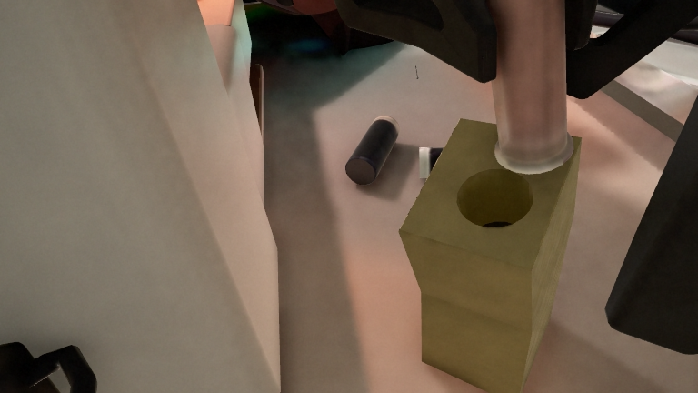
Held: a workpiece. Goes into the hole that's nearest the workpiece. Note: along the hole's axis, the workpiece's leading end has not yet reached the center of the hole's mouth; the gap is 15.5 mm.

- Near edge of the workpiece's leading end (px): (535, 175)
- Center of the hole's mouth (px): (494, 197)

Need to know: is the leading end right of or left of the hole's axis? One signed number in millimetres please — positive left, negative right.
-10.3

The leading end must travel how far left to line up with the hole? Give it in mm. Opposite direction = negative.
10.3
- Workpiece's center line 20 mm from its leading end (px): (528, 81)
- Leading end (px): (533, 151)

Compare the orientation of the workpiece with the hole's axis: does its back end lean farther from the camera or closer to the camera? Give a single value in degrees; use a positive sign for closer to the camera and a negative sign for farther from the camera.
-8.9

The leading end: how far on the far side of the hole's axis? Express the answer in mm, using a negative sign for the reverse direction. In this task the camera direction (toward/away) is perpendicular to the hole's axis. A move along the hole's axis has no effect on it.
1.8

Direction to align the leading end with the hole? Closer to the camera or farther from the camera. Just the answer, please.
Closer

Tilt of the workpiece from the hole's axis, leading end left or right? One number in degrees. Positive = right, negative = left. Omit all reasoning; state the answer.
2.4

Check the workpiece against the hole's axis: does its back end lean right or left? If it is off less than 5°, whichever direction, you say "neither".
neither
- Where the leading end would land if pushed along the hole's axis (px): (533, 190)
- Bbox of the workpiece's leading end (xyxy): [495, 129, 573, 176]
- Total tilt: 9.2°
